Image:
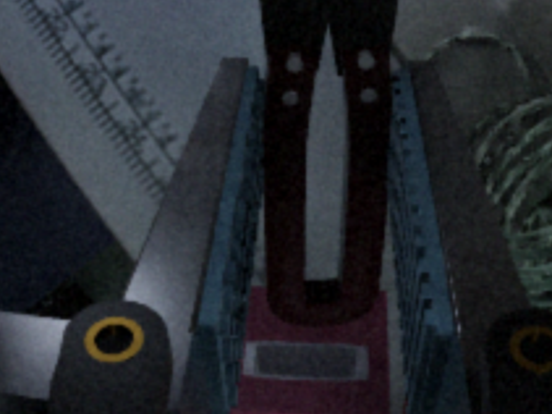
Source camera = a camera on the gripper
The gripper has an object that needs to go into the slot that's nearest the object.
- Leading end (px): [320, 314]
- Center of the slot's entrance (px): [305, 361]
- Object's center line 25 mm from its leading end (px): [323, 234]
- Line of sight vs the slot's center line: 33 deg
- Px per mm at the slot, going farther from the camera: 3.3
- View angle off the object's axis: 41 deg
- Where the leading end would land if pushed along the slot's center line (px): [319, 361]

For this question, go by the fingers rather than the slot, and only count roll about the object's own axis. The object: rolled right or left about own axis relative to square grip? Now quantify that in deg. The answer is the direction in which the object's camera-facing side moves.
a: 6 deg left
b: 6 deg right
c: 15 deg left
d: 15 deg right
b

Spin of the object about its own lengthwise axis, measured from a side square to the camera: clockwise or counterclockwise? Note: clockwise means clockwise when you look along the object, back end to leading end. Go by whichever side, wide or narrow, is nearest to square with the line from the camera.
Counterclockwise

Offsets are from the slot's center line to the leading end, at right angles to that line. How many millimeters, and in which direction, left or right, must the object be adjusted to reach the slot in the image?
3 mm, left

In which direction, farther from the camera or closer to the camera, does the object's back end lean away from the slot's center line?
Farther

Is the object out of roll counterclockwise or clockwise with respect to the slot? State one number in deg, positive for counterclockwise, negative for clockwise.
+7

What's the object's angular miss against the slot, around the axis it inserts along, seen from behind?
7 degrees counterclockwise
